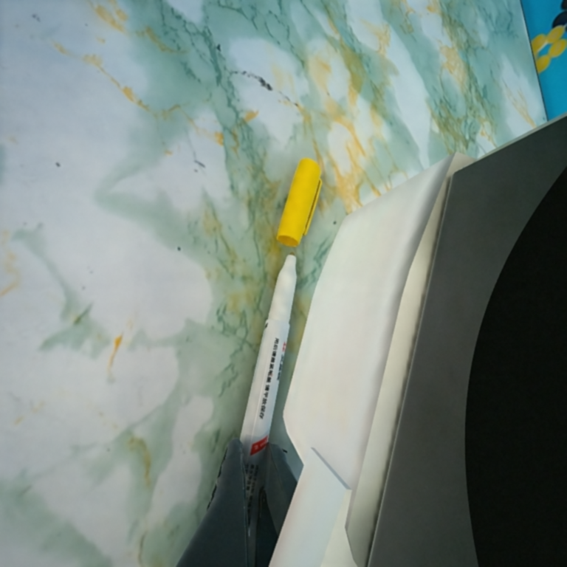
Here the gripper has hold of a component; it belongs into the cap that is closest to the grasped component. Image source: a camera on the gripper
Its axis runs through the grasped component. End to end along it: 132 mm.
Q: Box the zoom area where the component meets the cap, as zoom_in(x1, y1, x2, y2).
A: zoom_in(240, 210, 340, 310)
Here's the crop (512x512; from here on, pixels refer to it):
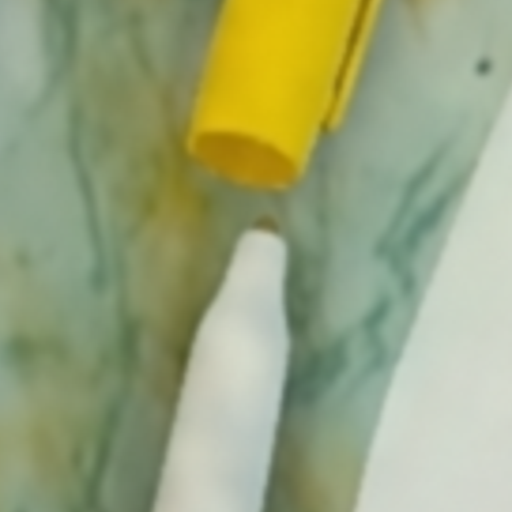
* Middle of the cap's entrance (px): (244,160)
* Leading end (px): (268,215)
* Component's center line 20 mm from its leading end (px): (224,430)
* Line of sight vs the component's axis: 66°
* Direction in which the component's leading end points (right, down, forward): [0.19, -0.93, 0.32]
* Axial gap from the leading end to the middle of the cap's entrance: 4.6 mm
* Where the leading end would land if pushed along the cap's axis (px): (281,170)

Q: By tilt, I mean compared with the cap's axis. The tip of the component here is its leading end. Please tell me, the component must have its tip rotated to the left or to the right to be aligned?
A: To the right.

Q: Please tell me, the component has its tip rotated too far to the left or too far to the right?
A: Too far to the left.
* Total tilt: 4°
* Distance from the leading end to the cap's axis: 3.5 mm
